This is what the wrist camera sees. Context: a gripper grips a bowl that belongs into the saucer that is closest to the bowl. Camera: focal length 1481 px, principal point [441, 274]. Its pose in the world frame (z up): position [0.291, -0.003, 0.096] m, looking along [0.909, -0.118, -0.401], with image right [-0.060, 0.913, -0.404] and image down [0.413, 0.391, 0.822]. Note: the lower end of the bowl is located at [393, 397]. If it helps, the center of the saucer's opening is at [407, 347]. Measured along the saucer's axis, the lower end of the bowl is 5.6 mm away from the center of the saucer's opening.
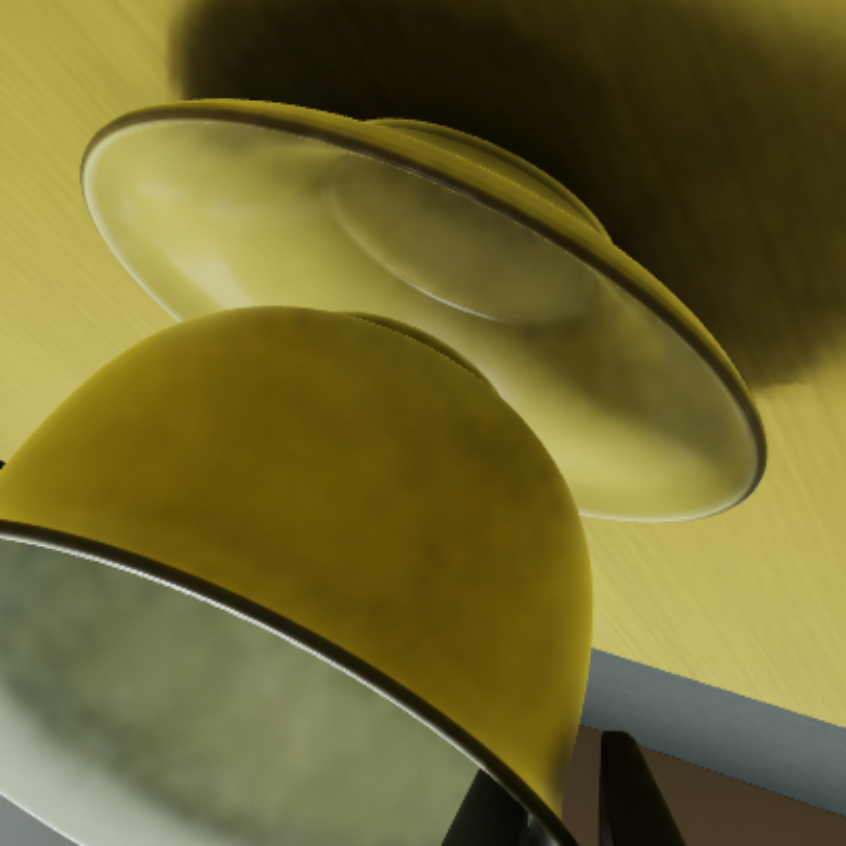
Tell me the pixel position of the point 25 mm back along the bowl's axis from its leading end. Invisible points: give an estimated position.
[318, 552]
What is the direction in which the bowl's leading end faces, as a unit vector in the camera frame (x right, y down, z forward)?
[0.35, -0.70, 0.62]
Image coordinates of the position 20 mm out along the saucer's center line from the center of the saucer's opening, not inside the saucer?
[341, 481]
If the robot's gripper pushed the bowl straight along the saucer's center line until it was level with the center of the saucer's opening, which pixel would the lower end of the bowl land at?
[411, 361]
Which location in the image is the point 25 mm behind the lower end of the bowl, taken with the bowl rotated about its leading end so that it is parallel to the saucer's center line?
[310, 568]
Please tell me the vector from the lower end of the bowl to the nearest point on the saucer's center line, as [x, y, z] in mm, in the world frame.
[-4.4, -0.7, 0.0]
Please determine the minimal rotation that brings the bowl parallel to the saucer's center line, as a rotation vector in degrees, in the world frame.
[2, 15, 0]
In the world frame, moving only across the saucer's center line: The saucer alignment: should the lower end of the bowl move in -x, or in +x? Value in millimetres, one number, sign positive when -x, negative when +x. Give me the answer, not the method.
+4.4
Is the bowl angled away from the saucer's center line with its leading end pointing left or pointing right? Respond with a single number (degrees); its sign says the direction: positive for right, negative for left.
0
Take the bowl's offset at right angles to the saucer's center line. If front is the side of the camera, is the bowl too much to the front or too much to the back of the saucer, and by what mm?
Too much to the back, 4.3 mm.
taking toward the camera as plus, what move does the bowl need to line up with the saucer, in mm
+4.3 mm
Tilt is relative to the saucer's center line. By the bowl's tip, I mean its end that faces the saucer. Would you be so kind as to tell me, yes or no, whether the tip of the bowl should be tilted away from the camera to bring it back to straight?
No
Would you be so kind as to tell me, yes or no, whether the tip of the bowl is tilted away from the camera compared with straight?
Yes
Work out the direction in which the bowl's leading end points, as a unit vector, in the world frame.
[0.25, -0.03, -0.97]
